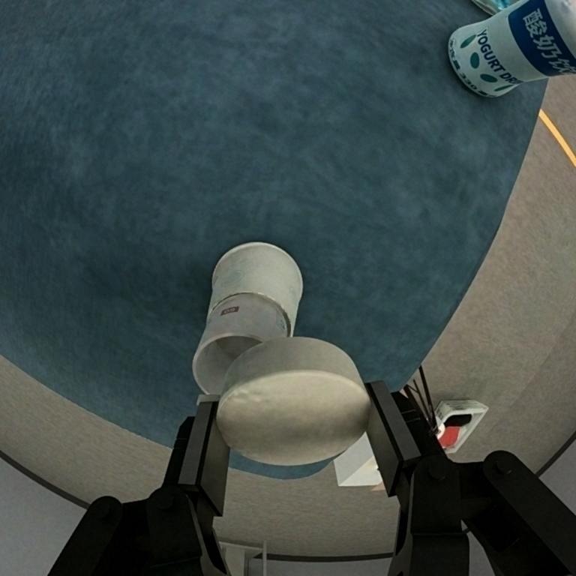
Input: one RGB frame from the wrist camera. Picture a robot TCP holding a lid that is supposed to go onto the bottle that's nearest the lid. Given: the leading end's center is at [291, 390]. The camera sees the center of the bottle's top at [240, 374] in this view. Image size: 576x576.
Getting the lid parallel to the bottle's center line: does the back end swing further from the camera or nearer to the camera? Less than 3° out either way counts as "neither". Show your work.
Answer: If it were straight, the lid would be seen about 42° from end-on
It's seen about 46° from end-on
Its back end leans 46 - 42 = 4° further from the camera, so its leading end points nearer to the camera
Answer: Nearer
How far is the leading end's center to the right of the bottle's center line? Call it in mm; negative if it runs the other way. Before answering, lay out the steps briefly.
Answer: Leading end at [291, 390], bottle at [240, 374]
Gap along the axis ≈ 26.7 mm
Pushed straight on, it lands at [289, 352]
Its miss has a component of 47.8 px to the right
Scale that way ≈ 2.09 px/mm
Offset = 47.8 / 2.09 = 22.9 mm
Answer: 22.9
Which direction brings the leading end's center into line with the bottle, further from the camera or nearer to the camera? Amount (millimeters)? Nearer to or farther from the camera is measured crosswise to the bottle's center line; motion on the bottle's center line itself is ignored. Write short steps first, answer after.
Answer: Leading end at [291, 390], bottle at [240, 374]
Gap along the axis ≈ 26.7 mm
Pushed straight on, it lands at [289, 352]
Its miss has a component of 24.7 px nearer to the camera
Scale that way ≈ 1.65 px/mm
Offset = 24.7 / 1.65 = 15.0 mm
Answer: Further, 15.0 mm
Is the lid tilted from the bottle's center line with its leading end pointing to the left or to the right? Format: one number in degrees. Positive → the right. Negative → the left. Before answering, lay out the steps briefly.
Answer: Leading end at [291, 390]
10 mm back along its center line: [293, 409]
If it were straight, that would be at [293, 408]
The difference has a component of 0.8 px to the right
At about 2.73 px/mm, that's 0.8 / 2.73 = 0.3 mm
Its back end leans asin(0.3 / 10) = 2° that way, so its leading end points to the left
Answer: -2
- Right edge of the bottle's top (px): [289, 377]
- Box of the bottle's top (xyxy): [192, 332, 288, 408]
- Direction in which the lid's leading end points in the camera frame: [-0.06, -0.43, 0.90]
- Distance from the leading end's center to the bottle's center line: 27.4 mm
